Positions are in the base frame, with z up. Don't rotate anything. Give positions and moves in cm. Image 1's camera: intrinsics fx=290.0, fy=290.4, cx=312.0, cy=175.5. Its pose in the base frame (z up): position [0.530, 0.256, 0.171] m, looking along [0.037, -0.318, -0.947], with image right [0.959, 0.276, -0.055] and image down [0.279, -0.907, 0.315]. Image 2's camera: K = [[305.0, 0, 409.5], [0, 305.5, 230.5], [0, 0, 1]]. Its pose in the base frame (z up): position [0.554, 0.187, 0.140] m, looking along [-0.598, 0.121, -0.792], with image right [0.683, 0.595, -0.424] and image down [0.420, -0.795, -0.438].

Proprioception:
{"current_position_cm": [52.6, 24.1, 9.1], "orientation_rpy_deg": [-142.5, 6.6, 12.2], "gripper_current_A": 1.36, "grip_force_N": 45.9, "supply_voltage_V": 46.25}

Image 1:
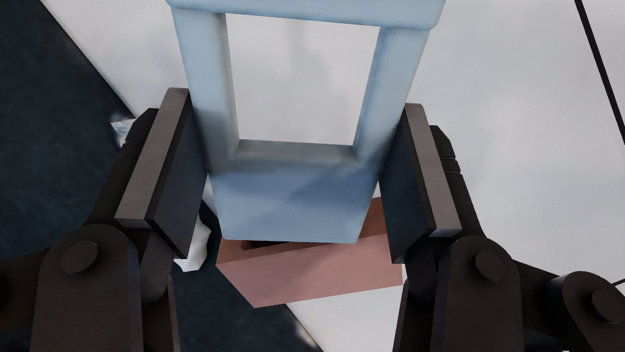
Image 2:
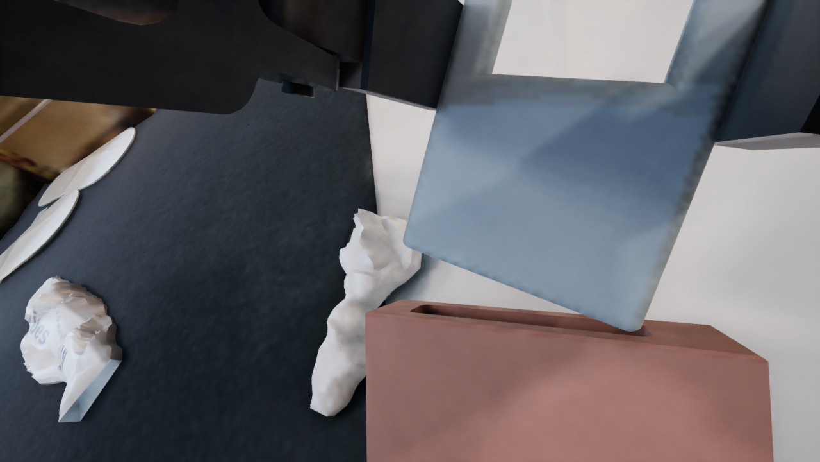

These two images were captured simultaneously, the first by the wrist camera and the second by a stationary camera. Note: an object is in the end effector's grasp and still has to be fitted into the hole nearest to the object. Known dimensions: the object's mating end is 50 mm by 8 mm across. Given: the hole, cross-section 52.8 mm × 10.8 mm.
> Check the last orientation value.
[-142.5, 6.6, 12.2]
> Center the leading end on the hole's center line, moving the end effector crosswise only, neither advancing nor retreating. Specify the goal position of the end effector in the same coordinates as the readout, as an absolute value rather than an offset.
[52.5, 24.5, 8.3]
